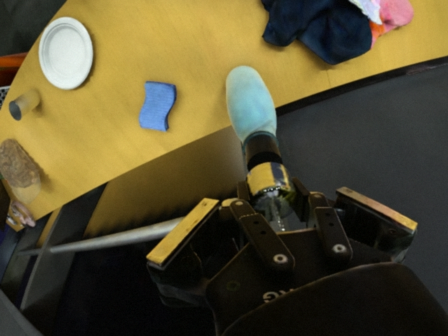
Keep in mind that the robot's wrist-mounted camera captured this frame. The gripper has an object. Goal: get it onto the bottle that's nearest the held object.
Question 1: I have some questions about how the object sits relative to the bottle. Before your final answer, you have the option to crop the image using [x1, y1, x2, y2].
[210, 130, 310, 230]
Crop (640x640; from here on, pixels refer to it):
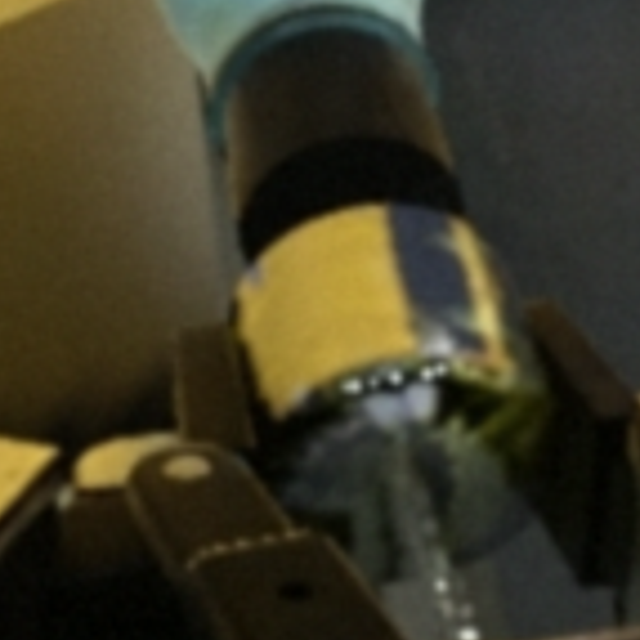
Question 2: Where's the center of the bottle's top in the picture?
[352, 227]
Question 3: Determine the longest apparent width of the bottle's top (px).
229
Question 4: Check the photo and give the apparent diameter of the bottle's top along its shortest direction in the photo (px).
171
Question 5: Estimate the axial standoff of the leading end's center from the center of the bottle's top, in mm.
21.3
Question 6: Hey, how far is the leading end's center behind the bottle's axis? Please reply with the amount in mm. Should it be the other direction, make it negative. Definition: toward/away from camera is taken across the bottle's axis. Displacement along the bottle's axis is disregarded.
-2.0
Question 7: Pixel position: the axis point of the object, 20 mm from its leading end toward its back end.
[394, 430]
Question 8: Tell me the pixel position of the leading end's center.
[371, 321]
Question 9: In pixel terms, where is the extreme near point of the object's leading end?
[346, 207]
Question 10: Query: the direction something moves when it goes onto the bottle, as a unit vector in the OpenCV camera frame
[0.00, -0.66, 0.75]
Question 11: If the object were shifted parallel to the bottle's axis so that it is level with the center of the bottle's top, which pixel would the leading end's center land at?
[348, 217]
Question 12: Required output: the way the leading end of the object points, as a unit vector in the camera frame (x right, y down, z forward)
[0.02, -0.61, 0.79]
